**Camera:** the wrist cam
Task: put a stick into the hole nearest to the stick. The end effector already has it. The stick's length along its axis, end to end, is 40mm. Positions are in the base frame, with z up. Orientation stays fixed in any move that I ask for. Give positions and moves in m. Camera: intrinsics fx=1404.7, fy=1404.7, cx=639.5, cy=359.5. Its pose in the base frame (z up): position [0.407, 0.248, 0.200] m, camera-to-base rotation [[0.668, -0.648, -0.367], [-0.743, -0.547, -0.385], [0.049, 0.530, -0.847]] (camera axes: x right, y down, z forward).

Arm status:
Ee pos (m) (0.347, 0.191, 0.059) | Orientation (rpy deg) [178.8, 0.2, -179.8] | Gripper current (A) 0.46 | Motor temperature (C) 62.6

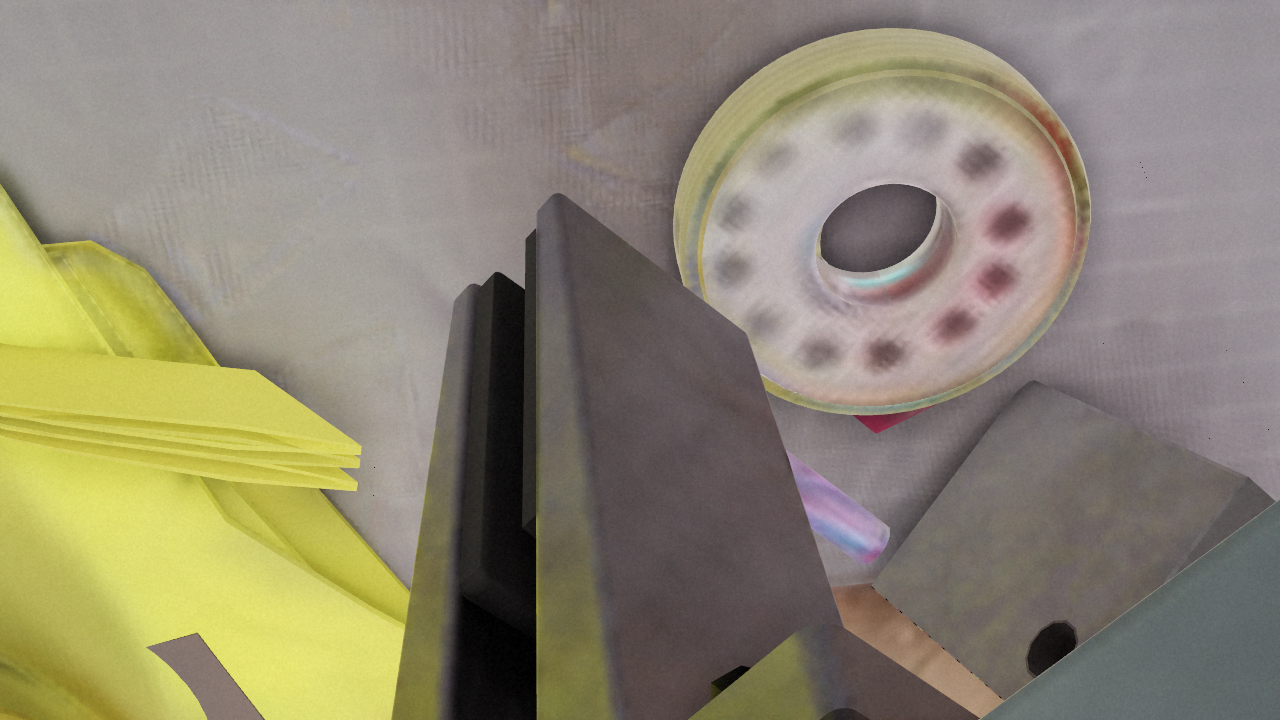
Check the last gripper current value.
0.46 A
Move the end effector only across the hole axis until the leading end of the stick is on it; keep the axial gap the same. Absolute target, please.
(0.348, 0.191, 0.054)
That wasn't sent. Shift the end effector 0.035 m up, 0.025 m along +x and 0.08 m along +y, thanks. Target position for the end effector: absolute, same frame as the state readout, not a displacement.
(0.372, 0.271, 0.094)
